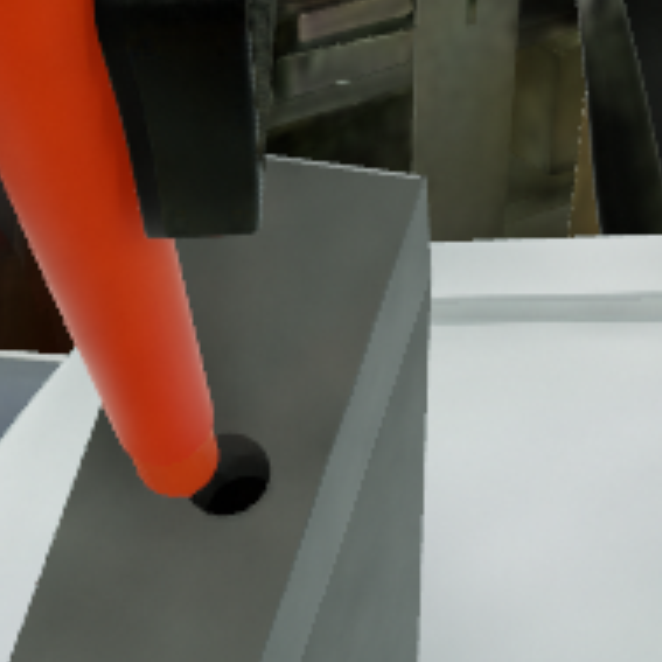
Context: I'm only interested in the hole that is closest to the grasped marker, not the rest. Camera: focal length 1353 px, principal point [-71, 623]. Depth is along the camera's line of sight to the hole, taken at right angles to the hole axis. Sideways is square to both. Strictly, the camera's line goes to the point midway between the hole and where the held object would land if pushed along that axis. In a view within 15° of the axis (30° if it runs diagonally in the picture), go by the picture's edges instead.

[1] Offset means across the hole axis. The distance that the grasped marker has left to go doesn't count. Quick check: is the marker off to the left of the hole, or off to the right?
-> It's off to the left.
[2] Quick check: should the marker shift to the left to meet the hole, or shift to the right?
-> It should shift to the right.
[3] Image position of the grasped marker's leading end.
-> [187, 489]
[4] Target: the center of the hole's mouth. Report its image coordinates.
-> [226, 474]
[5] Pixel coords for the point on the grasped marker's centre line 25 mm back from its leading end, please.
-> [156, 397]
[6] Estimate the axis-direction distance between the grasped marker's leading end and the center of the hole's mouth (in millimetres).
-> 1.2
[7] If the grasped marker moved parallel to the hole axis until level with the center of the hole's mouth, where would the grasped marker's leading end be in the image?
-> [189, 492]
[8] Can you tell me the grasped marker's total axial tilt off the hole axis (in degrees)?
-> 4
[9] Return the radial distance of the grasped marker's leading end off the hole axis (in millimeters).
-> 4.2
